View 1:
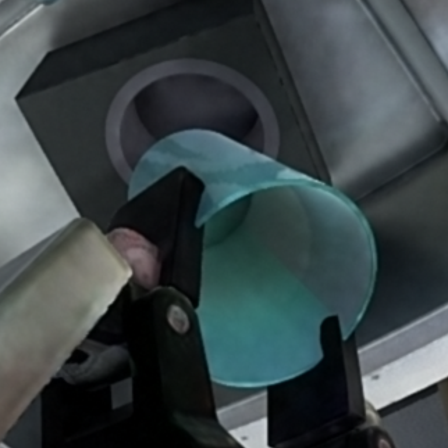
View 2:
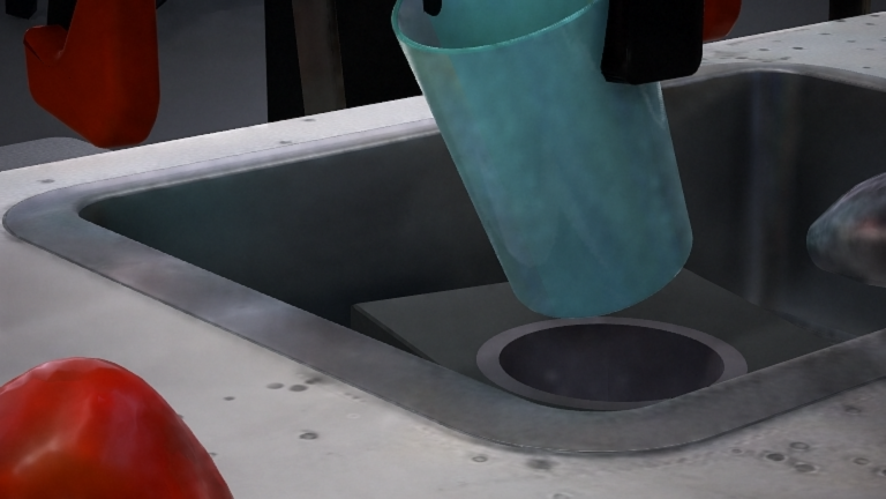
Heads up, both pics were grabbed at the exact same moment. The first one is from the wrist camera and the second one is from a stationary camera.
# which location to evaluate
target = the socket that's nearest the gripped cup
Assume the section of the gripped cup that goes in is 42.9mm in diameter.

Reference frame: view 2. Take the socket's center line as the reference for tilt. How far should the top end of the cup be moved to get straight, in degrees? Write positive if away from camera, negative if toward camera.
+18°

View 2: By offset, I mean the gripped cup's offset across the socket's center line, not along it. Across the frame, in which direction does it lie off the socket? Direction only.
left

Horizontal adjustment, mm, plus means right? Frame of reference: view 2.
2.4 mm

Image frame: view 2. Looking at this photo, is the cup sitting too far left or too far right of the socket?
It's sitting too far left.

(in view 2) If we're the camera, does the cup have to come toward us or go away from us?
toward us

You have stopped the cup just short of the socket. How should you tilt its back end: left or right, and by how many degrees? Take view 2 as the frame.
Right, 17°

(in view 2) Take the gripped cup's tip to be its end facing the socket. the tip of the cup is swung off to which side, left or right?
right

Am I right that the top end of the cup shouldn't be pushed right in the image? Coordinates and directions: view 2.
No
